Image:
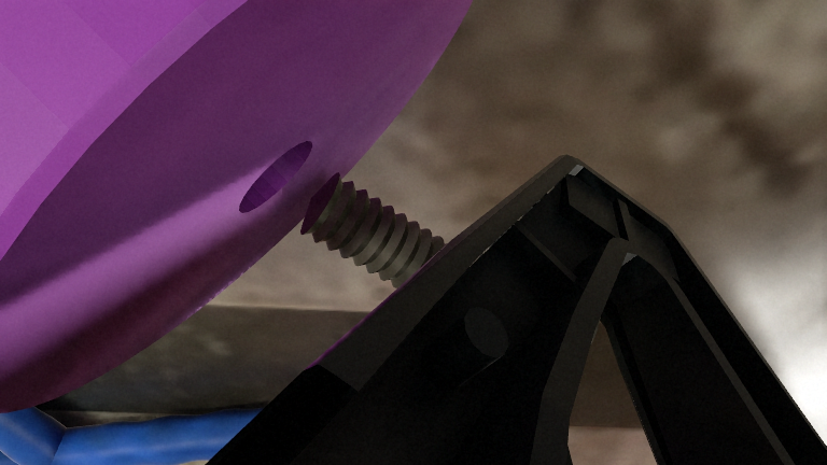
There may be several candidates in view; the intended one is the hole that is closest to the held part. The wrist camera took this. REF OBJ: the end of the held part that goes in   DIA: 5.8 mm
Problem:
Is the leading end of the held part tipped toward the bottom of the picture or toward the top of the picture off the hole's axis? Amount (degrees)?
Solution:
14° down
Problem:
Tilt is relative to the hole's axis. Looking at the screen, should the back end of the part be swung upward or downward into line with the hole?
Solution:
downward
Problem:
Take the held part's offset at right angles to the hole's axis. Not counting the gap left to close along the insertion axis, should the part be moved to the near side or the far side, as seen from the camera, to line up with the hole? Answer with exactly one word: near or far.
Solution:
near
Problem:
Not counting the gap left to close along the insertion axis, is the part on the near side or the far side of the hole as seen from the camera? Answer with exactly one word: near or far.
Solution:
far
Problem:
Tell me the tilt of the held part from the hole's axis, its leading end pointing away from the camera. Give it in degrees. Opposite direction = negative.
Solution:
-19
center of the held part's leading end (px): [311, 198]
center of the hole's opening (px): [276, 177]
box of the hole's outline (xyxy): [239, 141, 312, 212]
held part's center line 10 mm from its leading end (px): [412, 258]
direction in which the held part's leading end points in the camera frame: [-0.80, -0.49, -0.34]
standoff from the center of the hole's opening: 1.5 mm
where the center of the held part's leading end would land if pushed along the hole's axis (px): [298, 185]
